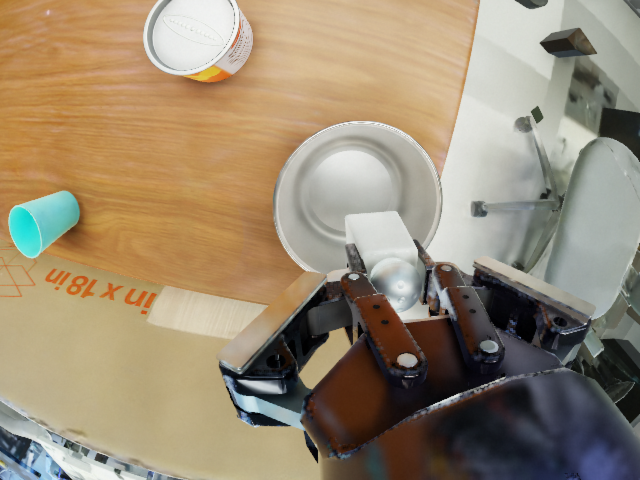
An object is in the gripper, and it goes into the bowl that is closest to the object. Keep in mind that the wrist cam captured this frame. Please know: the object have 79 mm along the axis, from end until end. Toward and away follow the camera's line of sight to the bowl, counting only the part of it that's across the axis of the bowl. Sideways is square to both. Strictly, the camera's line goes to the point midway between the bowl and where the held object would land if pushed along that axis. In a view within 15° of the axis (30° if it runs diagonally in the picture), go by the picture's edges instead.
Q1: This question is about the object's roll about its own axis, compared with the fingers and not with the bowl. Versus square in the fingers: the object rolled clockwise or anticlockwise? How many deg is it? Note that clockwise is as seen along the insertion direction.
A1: anticlockwise, 1 deg
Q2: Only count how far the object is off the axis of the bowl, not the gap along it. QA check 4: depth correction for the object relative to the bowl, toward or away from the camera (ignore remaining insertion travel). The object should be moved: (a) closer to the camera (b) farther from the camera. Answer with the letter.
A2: a
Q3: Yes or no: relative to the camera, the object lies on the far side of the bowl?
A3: Yes
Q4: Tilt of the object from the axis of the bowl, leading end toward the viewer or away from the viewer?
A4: away
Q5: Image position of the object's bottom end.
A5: [372, 237]
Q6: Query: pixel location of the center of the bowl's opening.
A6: [361, 210]
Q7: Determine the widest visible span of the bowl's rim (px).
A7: 165 px
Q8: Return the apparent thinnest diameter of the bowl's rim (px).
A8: 156 px
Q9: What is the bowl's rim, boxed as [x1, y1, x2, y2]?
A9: [276, 124, 439, 283]
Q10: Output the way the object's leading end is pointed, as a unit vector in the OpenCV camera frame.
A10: [-0.01, -0.36, 0.93]
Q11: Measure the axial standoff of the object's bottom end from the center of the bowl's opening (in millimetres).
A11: 6.7 mm
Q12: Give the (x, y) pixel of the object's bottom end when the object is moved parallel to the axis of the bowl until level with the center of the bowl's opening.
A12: [370, 233]
